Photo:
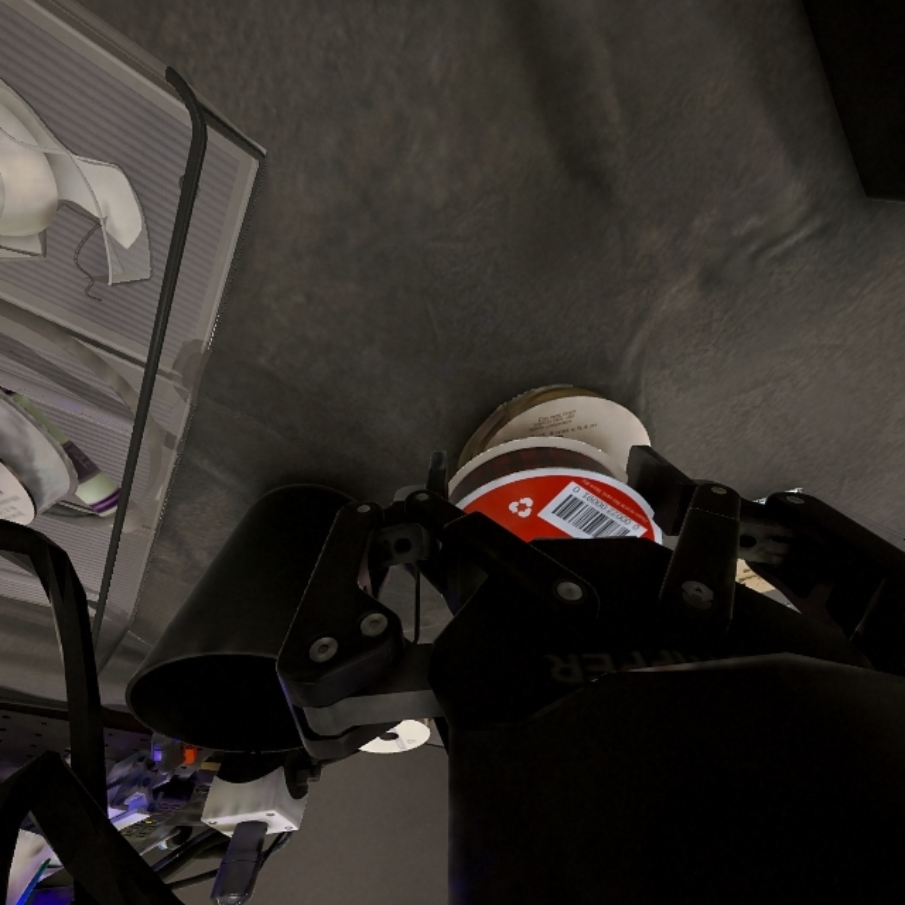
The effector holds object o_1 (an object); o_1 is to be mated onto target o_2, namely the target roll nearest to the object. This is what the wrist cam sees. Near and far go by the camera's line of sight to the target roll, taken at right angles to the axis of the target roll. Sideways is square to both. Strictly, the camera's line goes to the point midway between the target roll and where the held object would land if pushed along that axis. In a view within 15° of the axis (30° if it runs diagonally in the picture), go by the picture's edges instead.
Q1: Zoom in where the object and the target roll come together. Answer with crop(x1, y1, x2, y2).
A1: crop(370, 310, 710, 650)
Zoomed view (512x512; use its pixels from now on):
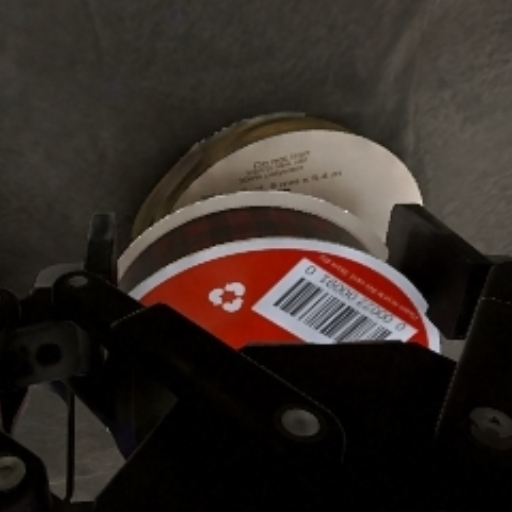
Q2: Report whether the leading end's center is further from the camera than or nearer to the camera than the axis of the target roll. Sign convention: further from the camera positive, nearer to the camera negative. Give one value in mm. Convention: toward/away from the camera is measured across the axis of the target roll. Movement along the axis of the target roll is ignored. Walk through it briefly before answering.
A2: Leading end at (245, 324), target roll at (248, 266)
Gap along the axis ≈ 24.0 mm
Pushed straight on, it lands at (228, 279)
Its miss has a component of 5.1 px further from the camera
Scale that way ≈ 2.06 px/mm
Offset = 5.1 / 2.06 = 2.5 mm
Answer: 2.5
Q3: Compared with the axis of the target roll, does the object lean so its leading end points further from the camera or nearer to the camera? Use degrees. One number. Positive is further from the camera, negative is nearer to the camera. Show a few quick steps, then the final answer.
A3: Leading end at (245, 324)
10 mm back along its center line: (251, 345)
If it were straight, that would be at (254, 346)
The difference has a component of 2.0 px nearer to the camera
At about 2.18 px/mm, that's 2.0 / 2.18 = 0.9 mm
Its rear end leans asin(0.9 / 10) = 5° that way, so its leading end points further from the camera
Answer: 5
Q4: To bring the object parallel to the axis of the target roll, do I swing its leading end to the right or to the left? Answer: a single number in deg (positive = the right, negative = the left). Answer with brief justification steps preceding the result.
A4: Leading end at (245, 324)
10 mm back along its center line: (251, 345)
If it were straight, that would be at (254, 346)
The difference has a component of 2.0 px to the left
At about 3.19 px/mm, that's 2.0 / 3.19 = 0.6 mm
Its rear end leans asin(0.6 / 10) = 3° that way, so its leading end points to the right
Answer: -3
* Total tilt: 6°
